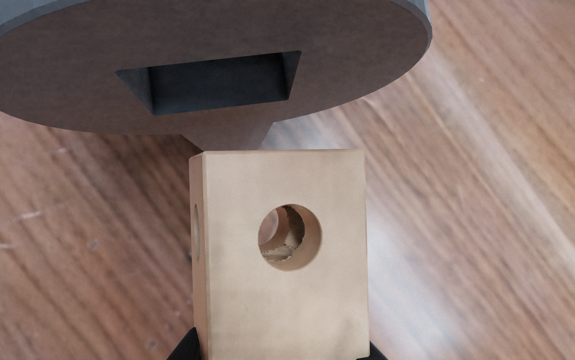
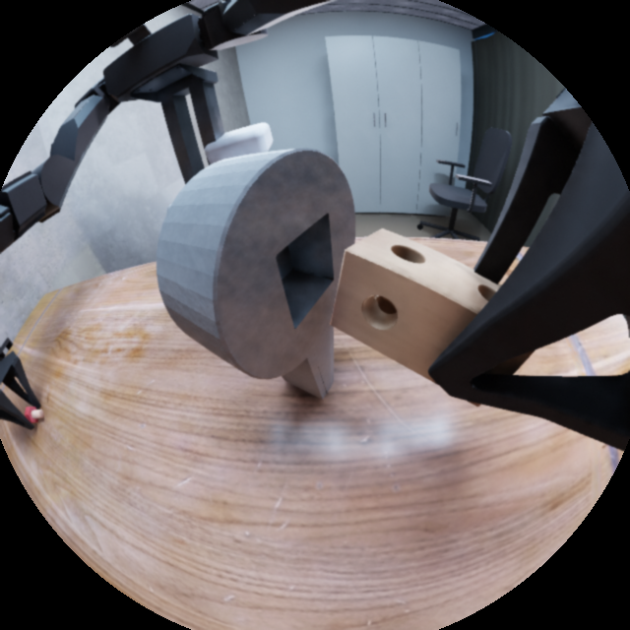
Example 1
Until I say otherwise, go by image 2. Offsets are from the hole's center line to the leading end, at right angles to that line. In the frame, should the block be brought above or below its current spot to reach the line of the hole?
Below

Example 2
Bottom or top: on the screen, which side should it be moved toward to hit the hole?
bottom

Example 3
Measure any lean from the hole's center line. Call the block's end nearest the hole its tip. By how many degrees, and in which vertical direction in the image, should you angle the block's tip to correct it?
9° down

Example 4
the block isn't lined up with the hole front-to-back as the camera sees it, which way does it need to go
forward, toward the camera
